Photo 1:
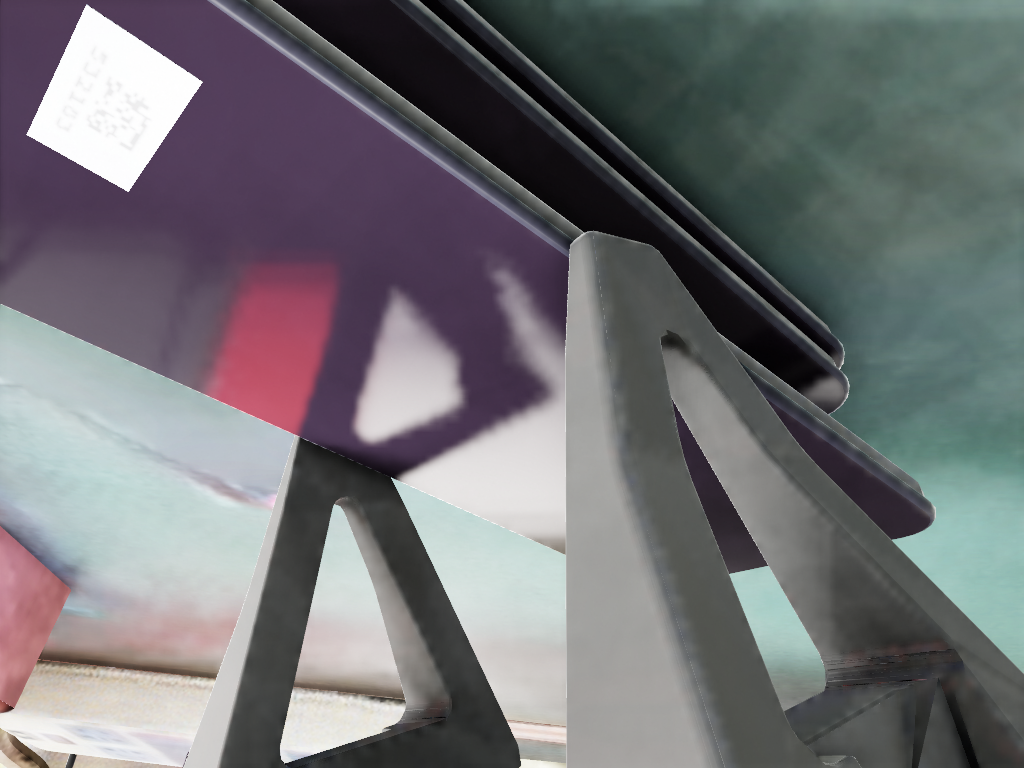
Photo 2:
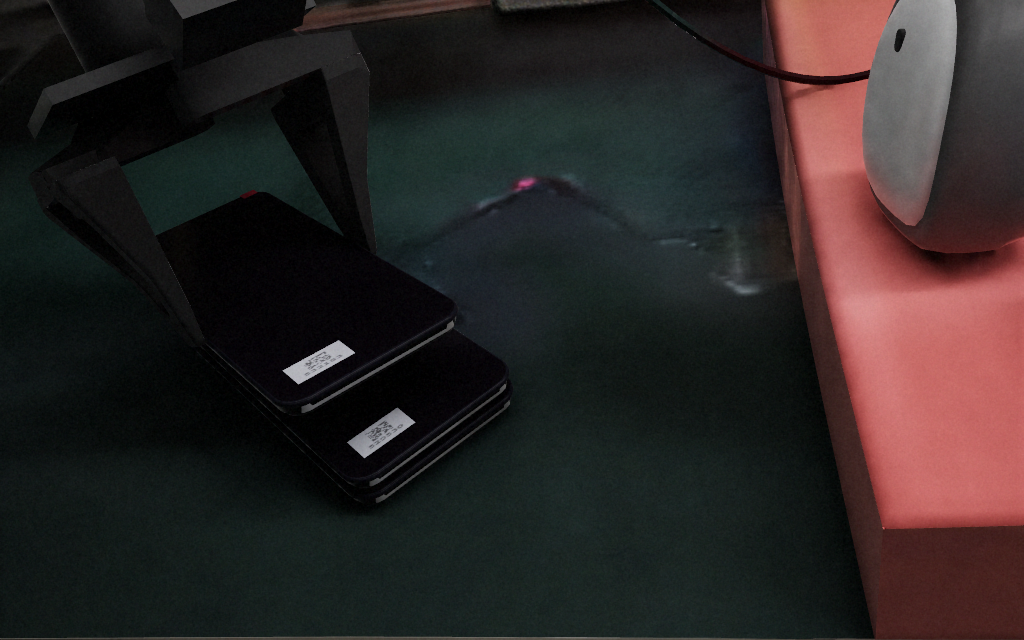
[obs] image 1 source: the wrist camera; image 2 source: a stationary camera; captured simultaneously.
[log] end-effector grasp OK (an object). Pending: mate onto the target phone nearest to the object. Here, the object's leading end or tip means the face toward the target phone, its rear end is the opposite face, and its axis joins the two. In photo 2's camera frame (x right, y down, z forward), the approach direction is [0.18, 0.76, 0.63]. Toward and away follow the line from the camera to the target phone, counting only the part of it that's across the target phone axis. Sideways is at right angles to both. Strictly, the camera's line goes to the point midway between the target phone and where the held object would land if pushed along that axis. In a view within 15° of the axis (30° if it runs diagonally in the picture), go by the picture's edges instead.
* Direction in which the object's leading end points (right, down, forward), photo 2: [0.16, 0.82, 0.55]
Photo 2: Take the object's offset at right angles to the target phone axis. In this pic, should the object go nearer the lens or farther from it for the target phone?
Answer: Nearer
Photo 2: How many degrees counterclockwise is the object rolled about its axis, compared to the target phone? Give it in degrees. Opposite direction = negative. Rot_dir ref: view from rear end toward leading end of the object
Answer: -1
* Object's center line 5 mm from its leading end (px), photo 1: (492, 392)
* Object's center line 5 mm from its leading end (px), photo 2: (273, 285)
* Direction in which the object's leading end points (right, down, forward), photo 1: [0.12, -0.84, 0.53]
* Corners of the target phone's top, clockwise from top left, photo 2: (156, 304), (296, 222), (520, 369), (355, 489)
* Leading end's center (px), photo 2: (276, 295)
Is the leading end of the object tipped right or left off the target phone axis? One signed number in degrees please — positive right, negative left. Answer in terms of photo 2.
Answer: -3
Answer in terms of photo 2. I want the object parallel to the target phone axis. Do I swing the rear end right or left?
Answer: Left
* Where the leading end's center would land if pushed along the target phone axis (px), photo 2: (292, 333)
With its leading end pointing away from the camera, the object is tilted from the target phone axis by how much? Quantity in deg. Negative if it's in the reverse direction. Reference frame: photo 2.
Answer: -5
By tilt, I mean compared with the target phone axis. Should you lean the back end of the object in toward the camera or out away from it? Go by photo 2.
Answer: toward
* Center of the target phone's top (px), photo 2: (321, 333)
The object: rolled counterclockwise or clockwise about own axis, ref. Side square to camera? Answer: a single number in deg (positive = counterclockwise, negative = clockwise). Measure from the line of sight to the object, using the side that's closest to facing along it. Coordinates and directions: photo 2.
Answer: 18
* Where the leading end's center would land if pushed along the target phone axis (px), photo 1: (510, 284)
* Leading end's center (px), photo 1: (496, 368)
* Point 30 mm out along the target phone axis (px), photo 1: (412, 401)
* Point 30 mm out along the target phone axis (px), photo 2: (298, 277)
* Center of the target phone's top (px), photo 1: (441, 276)
